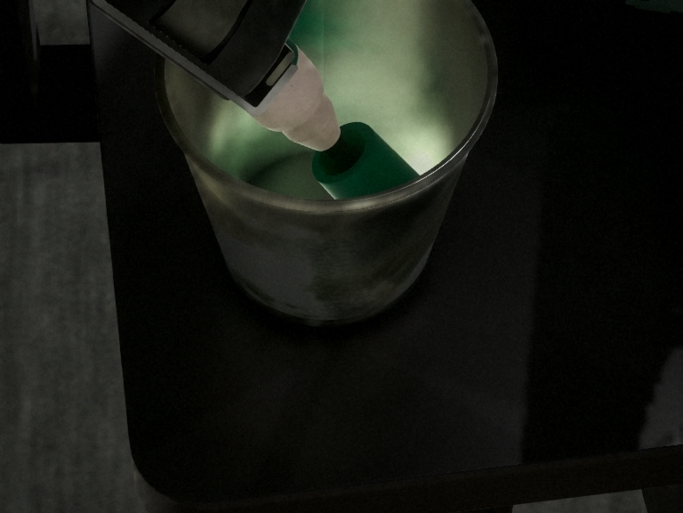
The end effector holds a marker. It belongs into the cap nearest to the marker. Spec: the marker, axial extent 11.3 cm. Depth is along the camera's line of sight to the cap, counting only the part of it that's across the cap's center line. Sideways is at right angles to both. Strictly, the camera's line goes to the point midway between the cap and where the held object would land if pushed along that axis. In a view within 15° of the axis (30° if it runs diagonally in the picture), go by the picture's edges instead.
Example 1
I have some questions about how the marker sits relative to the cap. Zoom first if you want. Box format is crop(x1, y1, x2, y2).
crop(240, 40, 410, 210)
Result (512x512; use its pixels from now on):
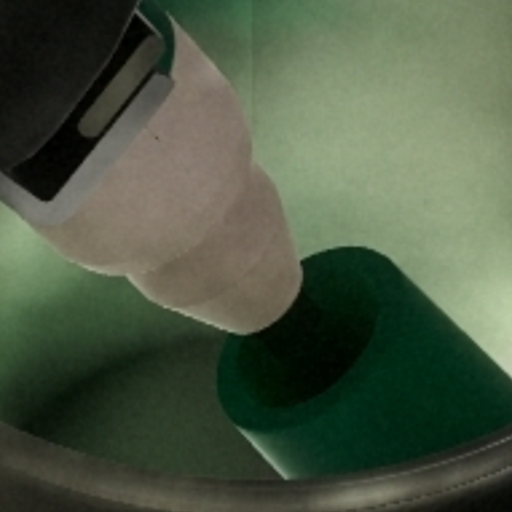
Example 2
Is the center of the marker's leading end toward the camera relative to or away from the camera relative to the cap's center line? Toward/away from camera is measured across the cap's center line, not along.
toward
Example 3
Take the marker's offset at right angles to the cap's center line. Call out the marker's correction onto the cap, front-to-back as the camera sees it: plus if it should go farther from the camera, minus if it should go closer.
+5.5 mm
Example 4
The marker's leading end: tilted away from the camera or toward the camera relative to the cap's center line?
away
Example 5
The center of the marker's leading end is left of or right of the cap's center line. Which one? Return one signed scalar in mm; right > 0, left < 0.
0.0
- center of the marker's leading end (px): [309, 338]
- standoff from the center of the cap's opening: 4.0 mm
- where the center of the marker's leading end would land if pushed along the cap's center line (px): [340, 370]
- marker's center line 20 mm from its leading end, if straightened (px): [149, 174]
